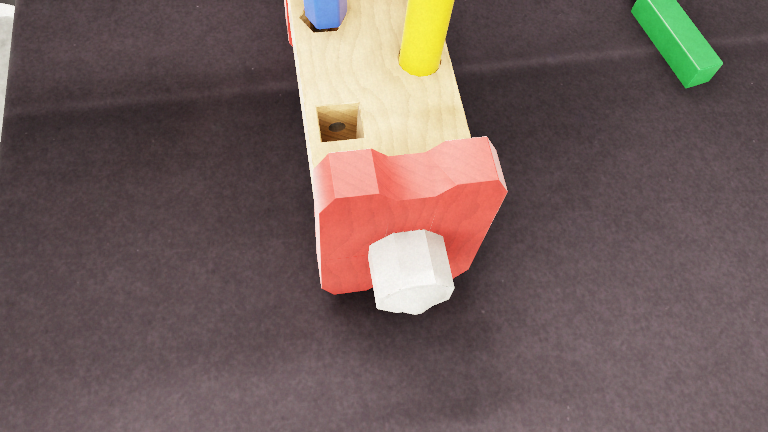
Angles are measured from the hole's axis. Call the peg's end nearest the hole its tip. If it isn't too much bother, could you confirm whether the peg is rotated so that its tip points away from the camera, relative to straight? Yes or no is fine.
Yes
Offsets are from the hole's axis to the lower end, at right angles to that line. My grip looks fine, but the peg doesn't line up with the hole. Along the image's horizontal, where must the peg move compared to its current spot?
To the left of it.
